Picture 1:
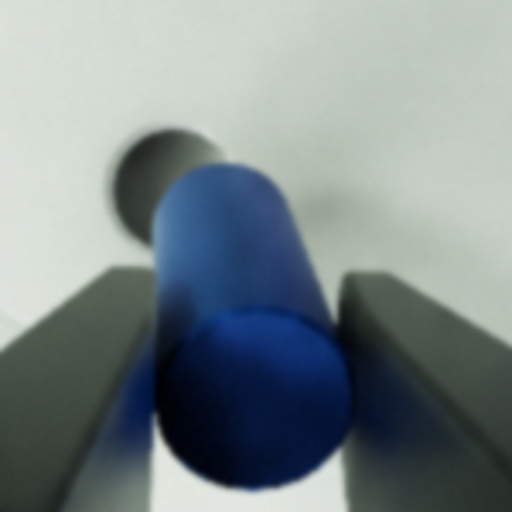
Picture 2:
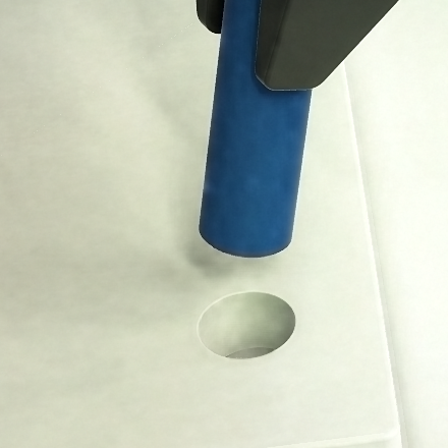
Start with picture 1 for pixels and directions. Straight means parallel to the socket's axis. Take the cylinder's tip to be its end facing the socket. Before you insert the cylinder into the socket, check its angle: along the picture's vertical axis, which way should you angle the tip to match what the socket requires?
Down
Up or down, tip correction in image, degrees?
Down 15°
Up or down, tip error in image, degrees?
Up 15°
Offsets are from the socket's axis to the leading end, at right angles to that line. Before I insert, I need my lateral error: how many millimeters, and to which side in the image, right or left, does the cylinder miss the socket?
6.2 mm, right
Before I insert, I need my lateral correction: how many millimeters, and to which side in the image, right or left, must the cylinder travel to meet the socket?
6.2 mm, left
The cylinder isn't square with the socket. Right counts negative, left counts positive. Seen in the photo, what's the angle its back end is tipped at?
-2°
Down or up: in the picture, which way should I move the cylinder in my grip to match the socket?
up
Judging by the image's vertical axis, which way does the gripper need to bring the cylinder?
Up
